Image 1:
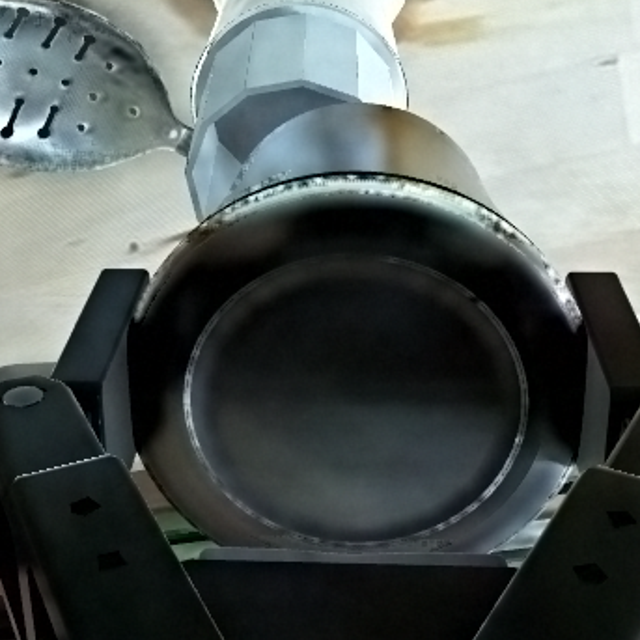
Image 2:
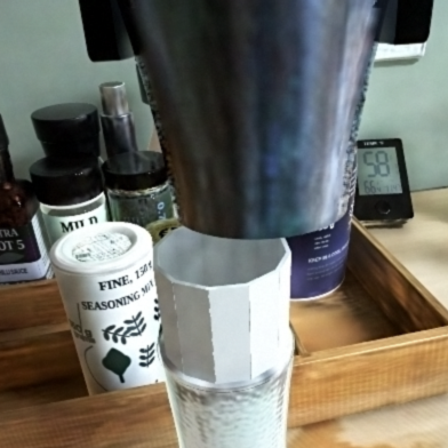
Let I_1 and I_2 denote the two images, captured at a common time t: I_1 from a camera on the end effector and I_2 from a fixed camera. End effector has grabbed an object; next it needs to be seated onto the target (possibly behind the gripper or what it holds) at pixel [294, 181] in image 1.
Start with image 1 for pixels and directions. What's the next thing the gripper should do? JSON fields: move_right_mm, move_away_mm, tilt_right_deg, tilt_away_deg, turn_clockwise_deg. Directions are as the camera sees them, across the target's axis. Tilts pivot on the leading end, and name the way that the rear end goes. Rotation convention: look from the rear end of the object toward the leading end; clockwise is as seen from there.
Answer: {"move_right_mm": -11.8, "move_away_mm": -1.6, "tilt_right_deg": 1, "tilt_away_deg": 6, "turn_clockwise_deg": 0}

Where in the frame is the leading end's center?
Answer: [356, 227]

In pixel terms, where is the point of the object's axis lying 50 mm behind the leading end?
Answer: [354, 365]

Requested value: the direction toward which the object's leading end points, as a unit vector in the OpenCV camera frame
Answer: [0.08, -0.42, 0.90]

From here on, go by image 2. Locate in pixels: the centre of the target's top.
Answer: [220, 249]

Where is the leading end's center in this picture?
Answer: [259, 206]

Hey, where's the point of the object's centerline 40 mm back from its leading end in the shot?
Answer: [254, 48]

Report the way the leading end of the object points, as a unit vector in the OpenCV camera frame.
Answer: [0.06, 0.89, 0.46]

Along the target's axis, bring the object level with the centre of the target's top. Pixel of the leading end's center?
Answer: [260, 252]

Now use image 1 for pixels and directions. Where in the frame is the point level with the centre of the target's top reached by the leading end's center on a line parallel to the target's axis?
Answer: [355, 189]
